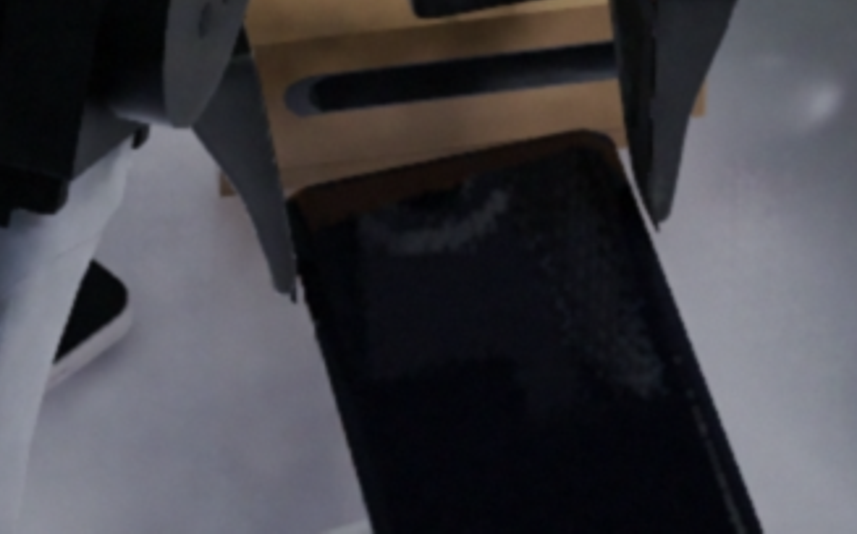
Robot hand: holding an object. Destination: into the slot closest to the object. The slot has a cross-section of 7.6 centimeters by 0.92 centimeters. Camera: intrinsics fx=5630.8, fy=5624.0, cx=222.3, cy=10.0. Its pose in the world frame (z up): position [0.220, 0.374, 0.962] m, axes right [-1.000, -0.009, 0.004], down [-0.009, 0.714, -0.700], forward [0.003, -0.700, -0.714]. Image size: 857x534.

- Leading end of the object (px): (442, 164)
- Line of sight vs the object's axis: 36 degrees
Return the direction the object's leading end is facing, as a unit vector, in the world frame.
[0.16, -0.96, -0.22]
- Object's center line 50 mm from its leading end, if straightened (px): (488, 292)
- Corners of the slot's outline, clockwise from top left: (307, 78), (646, 37), (646, 72), (308, 113)
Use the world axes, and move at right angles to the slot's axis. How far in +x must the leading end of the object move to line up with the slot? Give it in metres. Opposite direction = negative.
-0.0107
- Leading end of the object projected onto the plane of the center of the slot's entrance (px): (428, 124)
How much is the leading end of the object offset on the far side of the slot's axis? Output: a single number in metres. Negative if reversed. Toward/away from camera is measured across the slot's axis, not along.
0.0077
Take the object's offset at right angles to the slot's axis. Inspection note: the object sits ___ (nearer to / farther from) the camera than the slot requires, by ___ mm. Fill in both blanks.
Farther from, 7.7 mm
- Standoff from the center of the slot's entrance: 0.0166 m
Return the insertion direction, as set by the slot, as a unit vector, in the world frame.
[0.17, -0.96, -0.24]
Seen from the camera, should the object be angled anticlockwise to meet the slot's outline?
No
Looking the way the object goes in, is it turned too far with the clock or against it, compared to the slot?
Against it
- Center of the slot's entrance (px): (477, 75)
